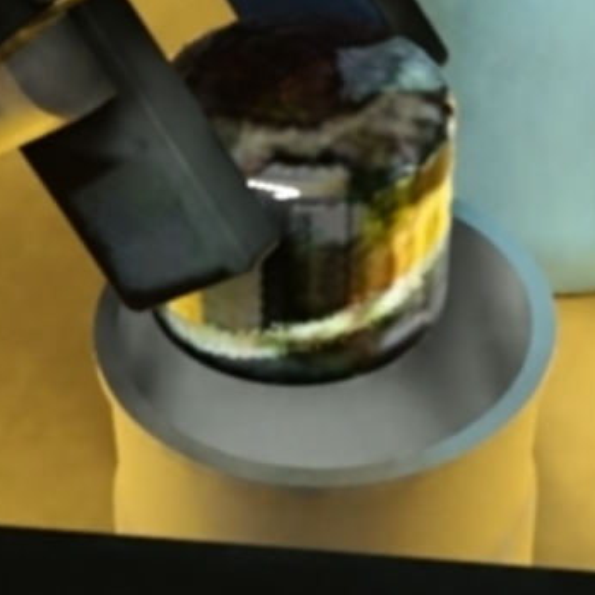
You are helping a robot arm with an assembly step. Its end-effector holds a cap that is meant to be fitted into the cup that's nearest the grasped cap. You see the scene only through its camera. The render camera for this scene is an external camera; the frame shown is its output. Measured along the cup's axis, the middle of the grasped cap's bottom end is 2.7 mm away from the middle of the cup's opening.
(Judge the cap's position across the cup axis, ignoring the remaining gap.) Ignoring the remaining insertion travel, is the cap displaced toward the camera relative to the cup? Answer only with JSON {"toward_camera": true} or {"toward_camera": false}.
{"toward_camera": false}

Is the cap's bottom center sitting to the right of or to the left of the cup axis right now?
Left
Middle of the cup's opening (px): [326, 324]
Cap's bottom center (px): [297, 287]
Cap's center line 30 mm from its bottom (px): [296, 97]
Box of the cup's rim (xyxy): [120, 192, 532, 473]
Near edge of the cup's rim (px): [328, 474]
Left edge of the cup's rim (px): [117, 329]
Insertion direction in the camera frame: [-0.05, 0.83, 0.56]
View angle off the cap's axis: 49°
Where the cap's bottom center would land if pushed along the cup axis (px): [297, 303]
